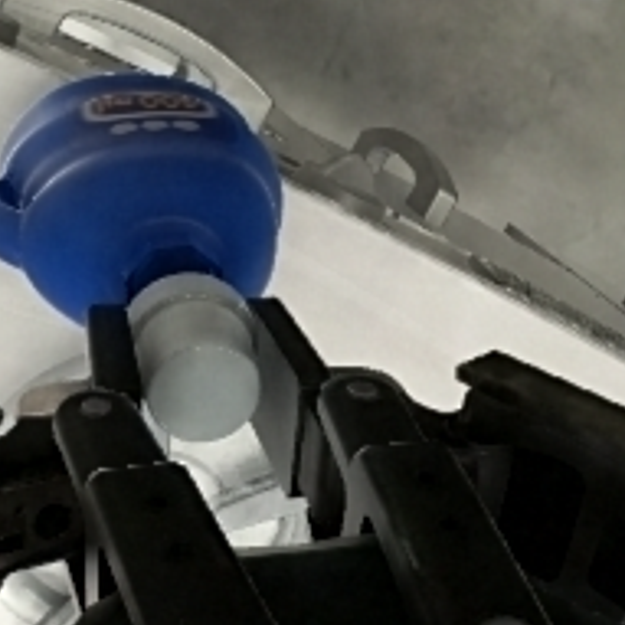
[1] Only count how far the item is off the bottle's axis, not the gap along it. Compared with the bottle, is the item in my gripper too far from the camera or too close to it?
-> It's too far from the camera.
